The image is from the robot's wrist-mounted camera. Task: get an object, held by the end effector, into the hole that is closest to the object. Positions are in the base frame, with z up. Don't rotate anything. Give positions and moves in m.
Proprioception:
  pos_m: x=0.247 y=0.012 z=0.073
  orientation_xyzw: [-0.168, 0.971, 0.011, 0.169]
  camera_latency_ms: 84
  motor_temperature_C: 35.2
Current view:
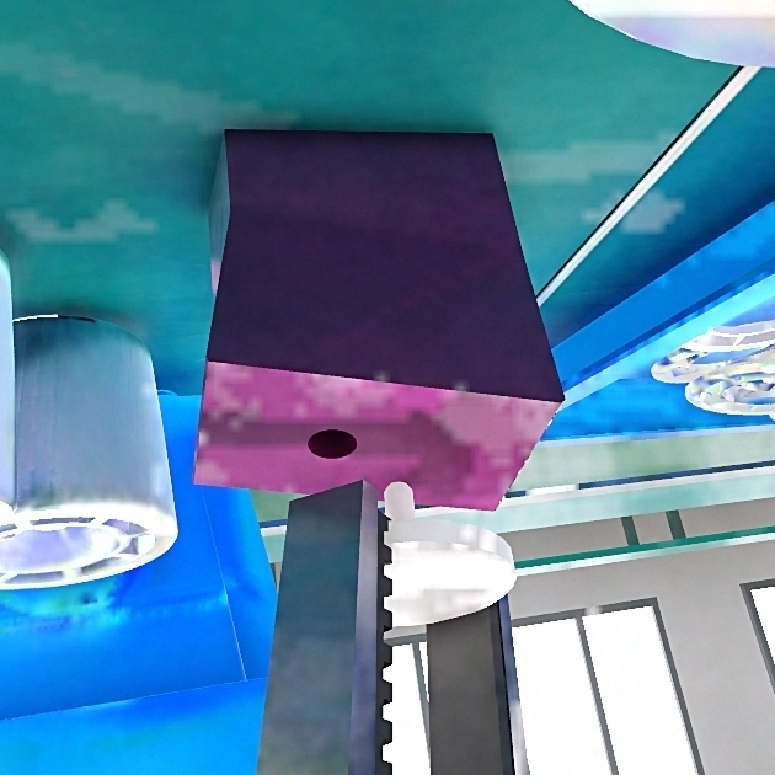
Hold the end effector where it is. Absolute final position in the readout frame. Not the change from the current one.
x=0.247 y=0.012 z=0.073
